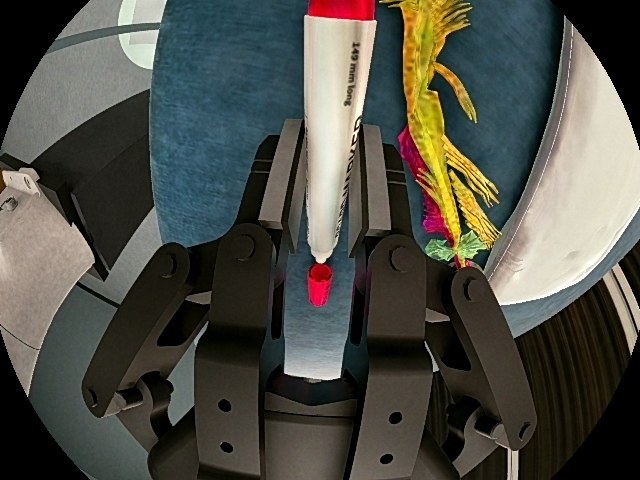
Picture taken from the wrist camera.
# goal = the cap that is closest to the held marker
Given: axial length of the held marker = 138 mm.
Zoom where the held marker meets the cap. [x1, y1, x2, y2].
[270, 200, 370, 300]
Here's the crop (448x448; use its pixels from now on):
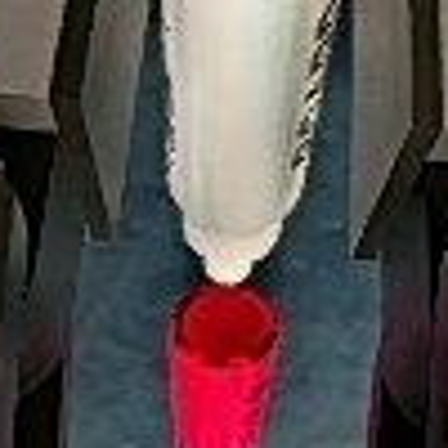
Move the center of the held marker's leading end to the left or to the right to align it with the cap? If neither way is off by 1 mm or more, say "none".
none
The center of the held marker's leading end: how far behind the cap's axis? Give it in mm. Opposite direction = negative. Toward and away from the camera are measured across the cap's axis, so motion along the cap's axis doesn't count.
-2.8
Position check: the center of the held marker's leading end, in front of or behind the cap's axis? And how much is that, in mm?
2.8 mm in front
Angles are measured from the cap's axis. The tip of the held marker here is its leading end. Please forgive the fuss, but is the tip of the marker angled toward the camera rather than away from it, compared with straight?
No
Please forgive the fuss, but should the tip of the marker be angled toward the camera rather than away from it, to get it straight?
Yes
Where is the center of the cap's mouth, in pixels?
(223, 324)
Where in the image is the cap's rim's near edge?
(221, 359)
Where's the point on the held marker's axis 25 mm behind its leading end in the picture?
(233, 201)
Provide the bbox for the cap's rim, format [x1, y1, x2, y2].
[182, 291, 264, 359]
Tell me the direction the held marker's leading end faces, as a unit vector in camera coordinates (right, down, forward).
[-0.03, 0.48, 0.87]
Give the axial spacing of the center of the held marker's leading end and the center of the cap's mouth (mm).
14.3
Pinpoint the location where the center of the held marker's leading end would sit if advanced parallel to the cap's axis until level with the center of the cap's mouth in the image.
(222, 339)
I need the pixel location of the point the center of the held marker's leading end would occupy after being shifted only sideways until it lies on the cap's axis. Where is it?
(228, 268)
